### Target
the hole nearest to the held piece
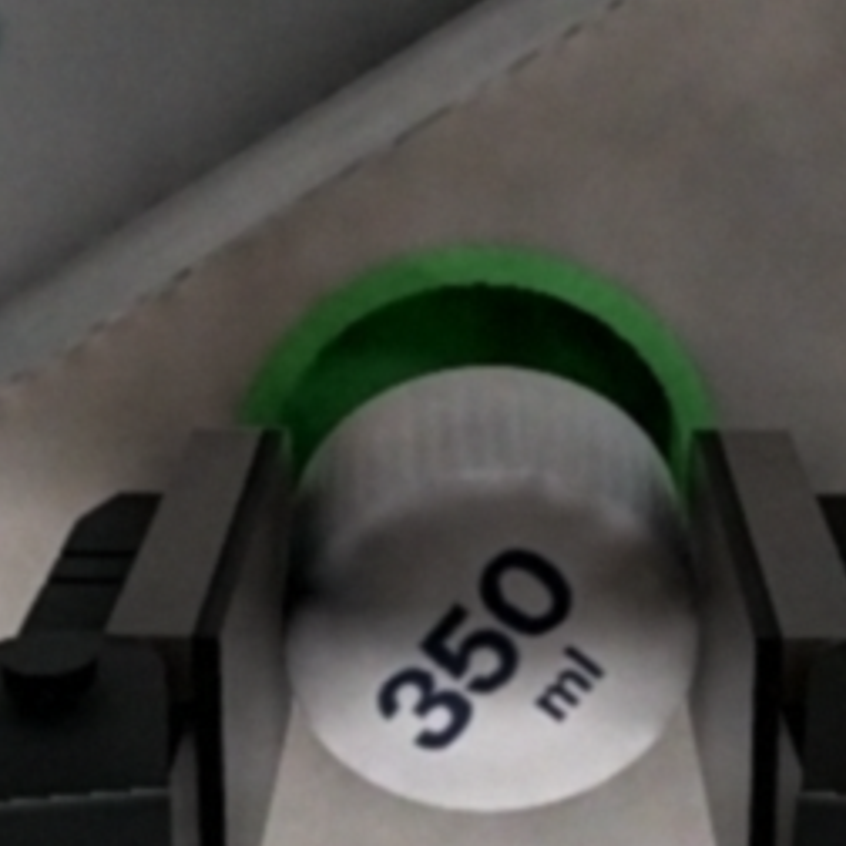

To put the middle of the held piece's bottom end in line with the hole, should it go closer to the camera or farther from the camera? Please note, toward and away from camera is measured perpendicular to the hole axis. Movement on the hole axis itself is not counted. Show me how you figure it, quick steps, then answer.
Leading end at [484, 533], hole at [476, 483]
Gap along the axis ≈ 5.0 mm
Pushed straight in, it lands at [481, 506]
Its miss has a component of 23.4 px farther from the camera
Scale that way ≈ 11.94 px/mm
Offset = 23.4 / 11.94 = 2.0 mm
So: Closer
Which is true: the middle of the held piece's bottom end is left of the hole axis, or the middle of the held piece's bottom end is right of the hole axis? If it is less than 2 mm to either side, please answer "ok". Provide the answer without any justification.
ok
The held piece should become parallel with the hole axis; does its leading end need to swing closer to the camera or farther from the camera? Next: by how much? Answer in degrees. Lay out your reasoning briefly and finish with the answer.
If it were straight, the held piece would be seen about 25° from end-on
It's seen about 35° from end-on
Its back end leans 35 - 25 = 10° farther from the camera, so its leading end points closer to the camera
So: 10° farther
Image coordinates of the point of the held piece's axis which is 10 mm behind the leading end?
[490, 615]
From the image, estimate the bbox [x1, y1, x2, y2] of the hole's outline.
[266, 283, 685, 674]
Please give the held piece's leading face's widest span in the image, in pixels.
391
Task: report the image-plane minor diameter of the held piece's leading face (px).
324
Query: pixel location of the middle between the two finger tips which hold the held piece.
[490, 589]
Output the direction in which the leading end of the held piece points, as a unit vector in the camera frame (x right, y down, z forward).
[-0.04, -0.41, 0.91]
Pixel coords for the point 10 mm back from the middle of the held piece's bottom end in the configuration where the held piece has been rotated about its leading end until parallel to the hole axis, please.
[490, 592]
